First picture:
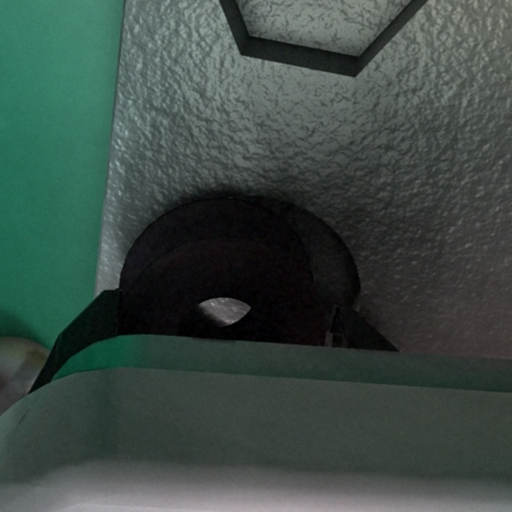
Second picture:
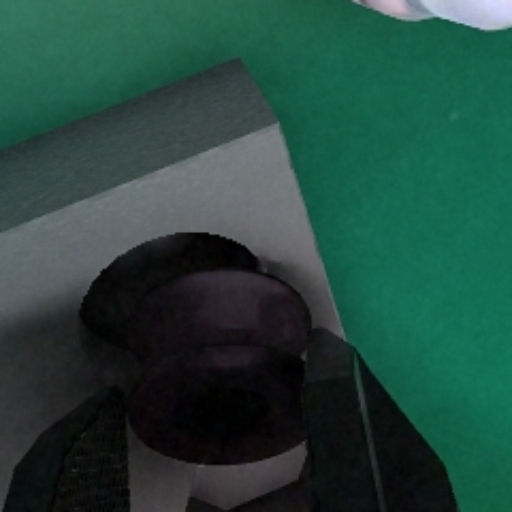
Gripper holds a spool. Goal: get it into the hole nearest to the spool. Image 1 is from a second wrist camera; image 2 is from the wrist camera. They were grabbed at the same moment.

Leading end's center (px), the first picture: x=216, y=290
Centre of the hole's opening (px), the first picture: x=255, y=290
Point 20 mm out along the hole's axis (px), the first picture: x=237, y=358
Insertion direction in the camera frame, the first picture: [0.17, -0.45, 0.88]
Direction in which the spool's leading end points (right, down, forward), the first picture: [-0.08, -0.39, 0.92]
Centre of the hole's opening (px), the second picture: x=177, y=315
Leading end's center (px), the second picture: x=219, y=328
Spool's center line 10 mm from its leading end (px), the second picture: x=222, y=378
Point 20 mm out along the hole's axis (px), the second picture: x=202, y=401
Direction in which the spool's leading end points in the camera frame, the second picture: [-0.05, -0.60, 0.80]
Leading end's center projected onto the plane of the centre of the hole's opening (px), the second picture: x=212, y=308
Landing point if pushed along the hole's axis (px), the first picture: x=221, y=274

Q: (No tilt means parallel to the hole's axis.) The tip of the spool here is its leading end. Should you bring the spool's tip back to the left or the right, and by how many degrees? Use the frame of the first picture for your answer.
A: The right, 13°

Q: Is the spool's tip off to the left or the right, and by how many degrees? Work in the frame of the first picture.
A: The left, 13°

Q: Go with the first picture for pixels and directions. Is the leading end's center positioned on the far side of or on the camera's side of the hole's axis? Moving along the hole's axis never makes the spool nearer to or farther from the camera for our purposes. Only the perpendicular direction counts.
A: Camera's side

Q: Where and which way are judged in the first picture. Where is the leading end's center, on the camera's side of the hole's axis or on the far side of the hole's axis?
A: Camera's side

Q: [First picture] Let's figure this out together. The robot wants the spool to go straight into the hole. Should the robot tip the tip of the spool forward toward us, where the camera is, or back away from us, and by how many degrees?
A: Forward toward us, 8 degrees.

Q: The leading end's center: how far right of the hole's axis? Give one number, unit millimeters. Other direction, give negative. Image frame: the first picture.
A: -6.5

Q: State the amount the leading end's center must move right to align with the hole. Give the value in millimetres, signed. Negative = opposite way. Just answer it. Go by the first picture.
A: +6.5
